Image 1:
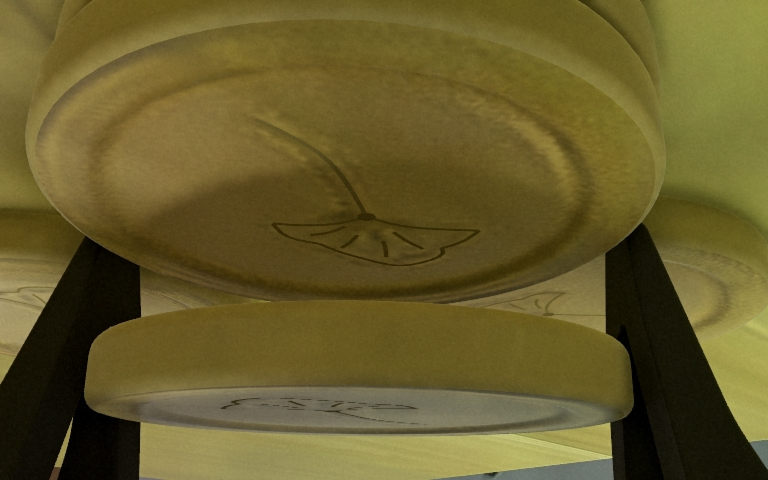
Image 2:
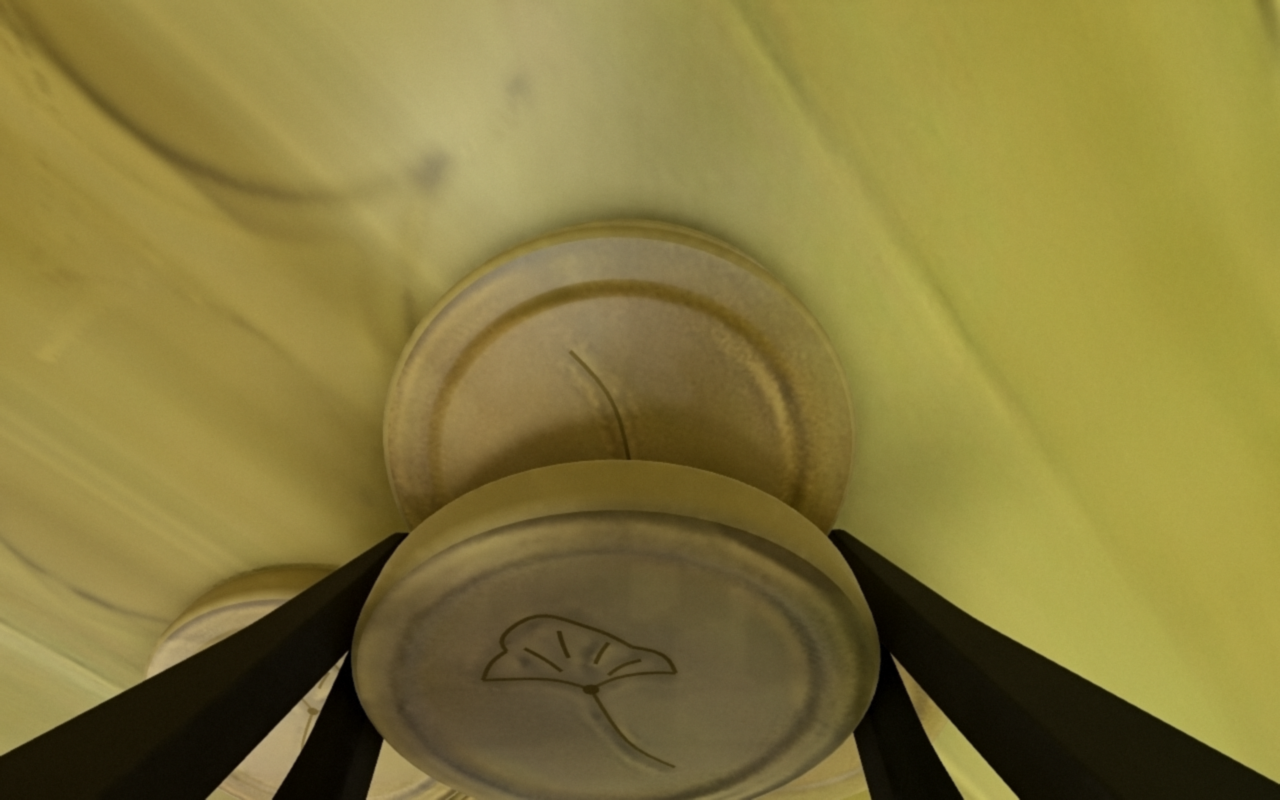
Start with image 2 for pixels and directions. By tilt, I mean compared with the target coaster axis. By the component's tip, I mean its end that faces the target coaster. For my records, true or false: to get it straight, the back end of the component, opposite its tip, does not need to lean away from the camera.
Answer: True
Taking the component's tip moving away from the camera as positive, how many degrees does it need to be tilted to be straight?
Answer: 6°
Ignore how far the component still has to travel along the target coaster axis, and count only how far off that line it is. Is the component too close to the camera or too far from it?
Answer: Too far
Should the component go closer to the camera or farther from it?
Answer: Closer
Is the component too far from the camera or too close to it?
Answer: Too far from the camera, by 26.3 mm.
